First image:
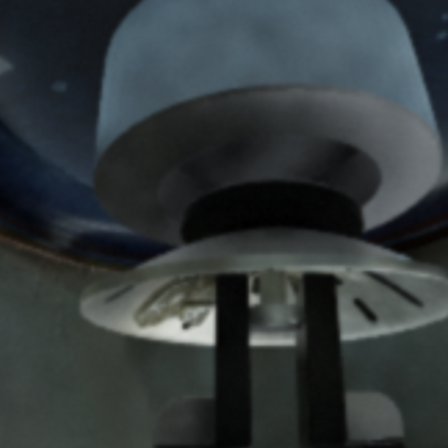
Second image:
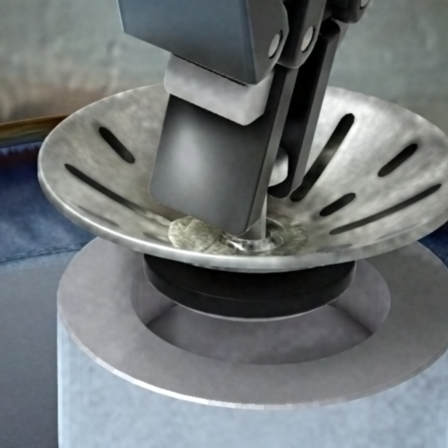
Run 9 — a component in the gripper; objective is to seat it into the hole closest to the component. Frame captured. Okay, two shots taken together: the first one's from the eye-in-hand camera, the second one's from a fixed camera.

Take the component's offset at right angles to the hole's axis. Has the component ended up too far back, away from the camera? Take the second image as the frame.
Yes

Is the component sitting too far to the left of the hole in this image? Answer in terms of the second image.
Yes

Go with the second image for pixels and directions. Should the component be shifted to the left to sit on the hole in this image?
No

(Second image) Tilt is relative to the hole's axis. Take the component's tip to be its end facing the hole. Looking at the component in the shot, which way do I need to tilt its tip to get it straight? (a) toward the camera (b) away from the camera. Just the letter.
b

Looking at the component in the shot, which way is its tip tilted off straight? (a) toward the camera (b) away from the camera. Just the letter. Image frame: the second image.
a
